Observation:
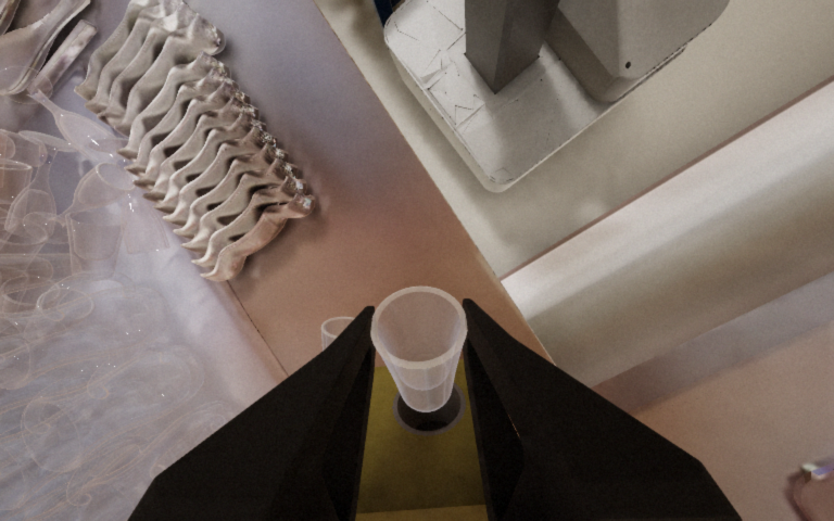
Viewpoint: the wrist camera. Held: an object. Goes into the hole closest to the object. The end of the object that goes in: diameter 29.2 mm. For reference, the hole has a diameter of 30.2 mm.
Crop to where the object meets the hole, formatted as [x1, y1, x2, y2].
[350, 220, 630, 500]
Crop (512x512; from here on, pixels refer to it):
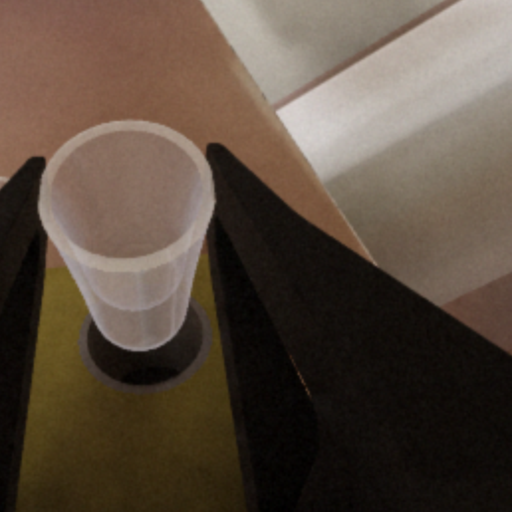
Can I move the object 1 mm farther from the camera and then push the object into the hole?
No. That move goes the wrong way. Swing the object's rear end 21° farther from the camera, pivoting on its leading end. Shift the object 1 mm closer to the camera. Then push it straight in.
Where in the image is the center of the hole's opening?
[144, 332]
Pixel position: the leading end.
[139, 301]
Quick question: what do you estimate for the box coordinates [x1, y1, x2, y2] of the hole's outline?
[86, 289, 203, 384]
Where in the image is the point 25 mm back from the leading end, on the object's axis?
[133, 252]
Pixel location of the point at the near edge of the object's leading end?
[145, 352]
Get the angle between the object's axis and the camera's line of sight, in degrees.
24
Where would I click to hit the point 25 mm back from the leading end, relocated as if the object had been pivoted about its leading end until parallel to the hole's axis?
[129, 220]
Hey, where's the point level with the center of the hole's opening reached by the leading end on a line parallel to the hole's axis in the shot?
[142, 330]
